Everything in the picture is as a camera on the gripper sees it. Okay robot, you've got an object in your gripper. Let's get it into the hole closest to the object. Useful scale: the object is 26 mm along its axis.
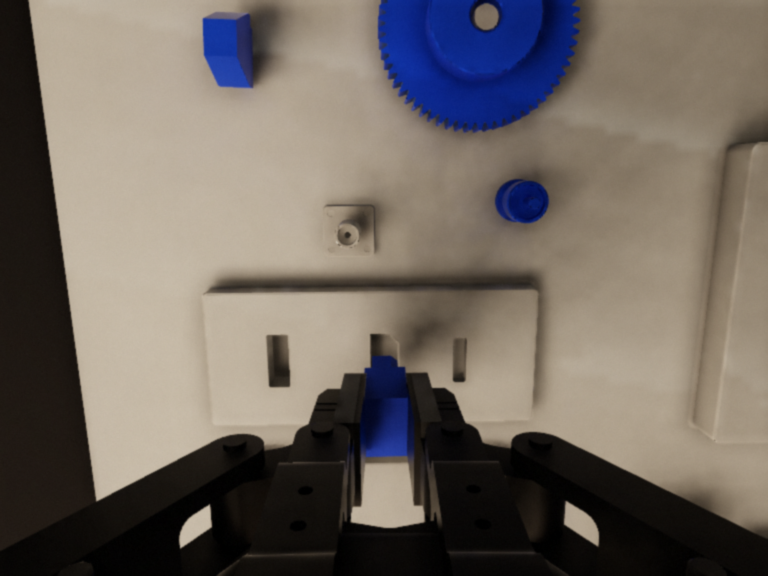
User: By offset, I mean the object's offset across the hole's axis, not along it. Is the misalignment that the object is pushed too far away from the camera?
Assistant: Yes

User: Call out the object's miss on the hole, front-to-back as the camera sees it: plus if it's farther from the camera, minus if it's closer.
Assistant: +1.9 mm

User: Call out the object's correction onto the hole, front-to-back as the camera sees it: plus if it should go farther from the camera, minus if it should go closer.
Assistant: -1.9 mm

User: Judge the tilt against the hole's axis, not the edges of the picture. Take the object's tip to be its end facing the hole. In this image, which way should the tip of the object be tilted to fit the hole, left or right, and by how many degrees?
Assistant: Left, 2 degrees

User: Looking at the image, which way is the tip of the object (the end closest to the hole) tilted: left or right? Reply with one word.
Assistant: right

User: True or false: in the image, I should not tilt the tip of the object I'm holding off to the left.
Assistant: False

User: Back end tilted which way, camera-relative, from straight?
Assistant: Away from the camera.

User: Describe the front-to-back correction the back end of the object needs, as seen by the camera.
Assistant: Leaning toward the camera
